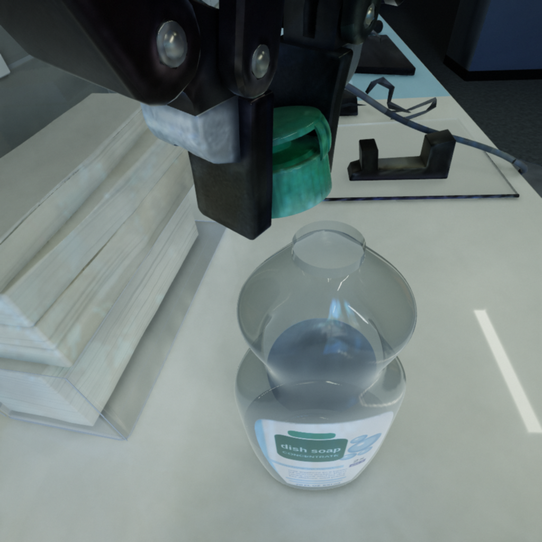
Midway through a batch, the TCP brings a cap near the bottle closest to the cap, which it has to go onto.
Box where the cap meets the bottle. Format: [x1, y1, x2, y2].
[190, 110, 440, 360]
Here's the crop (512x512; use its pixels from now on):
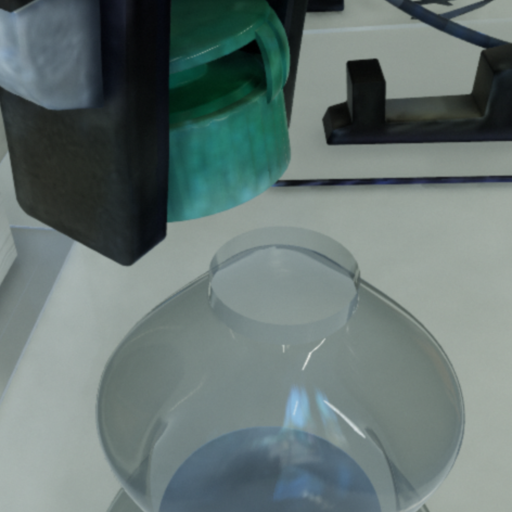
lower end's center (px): (189, 170)
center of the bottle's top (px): (282, 292)
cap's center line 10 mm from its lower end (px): (176, 105)
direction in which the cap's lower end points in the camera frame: [0.21, 0.77, 0.61]
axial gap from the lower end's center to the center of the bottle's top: 18.9 mm
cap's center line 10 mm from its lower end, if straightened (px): (186, 107)
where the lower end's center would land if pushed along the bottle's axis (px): (194, 267)
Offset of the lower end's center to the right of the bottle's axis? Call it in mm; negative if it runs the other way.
-14.3
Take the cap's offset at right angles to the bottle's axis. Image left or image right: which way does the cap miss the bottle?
Image left
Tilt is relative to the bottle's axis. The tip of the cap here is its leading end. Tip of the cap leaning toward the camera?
Yes
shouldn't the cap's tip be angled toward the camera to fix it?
no
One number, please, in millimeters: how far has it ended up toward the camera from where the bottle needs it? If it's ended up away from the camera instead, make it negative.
-5.9 mm
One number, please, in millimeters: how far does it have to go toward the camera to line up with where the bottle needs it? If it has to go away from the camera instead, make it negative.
+5.9 mm
